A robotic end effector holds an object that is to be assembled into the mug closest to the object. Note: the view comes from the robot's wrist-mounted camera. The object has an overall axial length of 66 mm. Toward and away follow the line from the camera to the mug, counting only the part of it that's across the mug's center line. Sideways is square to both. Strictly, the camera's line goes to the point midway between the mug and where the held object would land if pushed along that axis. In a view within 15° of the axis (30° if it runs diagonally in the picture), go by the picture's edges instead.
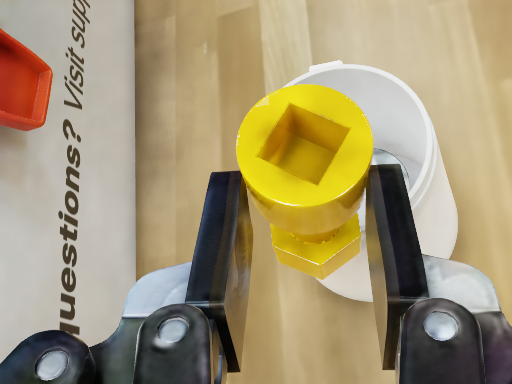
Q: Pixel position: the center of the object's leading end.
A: (316, 235)
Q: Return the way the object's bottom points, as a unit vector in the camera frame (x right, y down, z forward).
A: [0.13, 0.36, 0.92]
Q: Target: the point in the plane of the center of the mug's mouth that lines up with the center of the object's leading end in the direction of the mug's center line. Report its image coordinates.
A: (319, 239)
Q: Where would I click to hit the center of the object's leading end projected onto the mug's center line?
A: (331, 141)
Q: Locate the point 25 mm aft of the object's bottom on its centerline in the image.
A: (312, 208)
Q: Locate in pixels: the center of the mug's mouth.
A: (334, 146)
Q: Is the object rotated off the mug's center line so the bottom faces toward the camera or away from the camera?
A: Away
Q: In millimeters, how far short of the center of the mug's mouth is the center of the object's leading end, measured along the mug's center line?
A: 4 mm
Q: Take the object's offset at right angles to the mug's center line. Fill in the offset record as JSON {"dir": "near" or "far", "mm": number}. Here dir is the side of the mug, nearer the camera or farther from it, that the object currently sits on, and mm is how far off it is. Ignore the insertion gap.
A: {"dir": "near", "mm": 26}
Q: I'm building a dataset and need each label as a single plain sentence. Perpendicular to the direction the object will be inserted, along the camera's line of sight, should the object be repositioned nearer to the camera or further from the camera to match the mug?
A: It should be repositioned further from the camera.
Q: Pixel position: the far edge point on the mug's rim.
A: (294, 84)
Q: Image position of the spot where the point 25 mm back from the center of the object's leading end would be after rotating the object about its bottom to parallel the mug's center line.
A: (294, 207)
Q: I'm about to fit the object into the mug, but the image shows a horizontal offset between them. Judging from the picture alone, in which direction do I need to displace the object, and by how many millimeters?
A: Right, 20 mm.
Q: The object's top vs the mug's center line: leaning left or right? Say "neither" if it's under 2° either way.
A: Right
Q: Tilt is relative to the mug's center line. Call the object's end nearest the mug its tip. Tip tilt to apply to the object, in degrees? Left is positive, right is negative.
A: -10°
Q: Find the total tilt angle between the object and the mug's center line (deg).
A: 12
